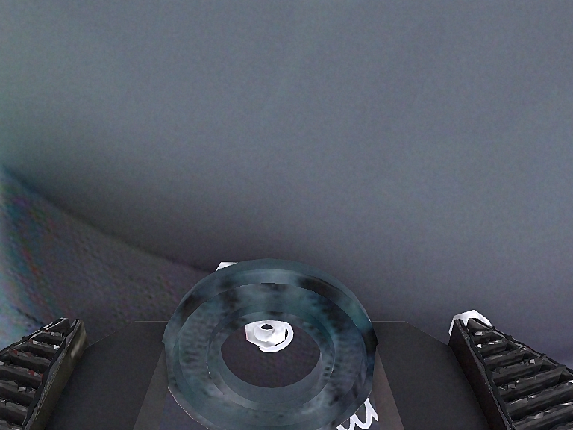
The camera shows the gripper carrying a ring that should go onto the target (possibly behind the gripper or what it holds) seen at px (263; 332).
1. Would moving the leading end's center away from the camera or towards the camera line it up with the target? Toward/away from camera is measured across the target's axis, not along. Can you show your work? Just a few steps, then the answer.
Leading end at (270, 349), target at (263, 332)
Gap along the axis ≈ 3.2 mm
Pushed straight on, it lands at (272, 340)
Its miss has a component of 5.9 px away from the camera
Scale that way ≈ 3.47 px/mm
Offset = 5.9 / 3.47 = 1.7 mm
So: Towards

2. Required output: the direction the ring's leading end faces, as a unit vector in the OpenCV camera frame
[0.00, -0.39, 0.92]

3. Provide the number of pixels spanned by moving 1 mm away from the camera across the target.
3.5

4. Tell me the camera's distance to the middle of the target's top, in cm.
11.3 cm

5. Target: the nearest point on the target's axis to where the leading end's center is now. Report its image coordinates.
(262, 341)
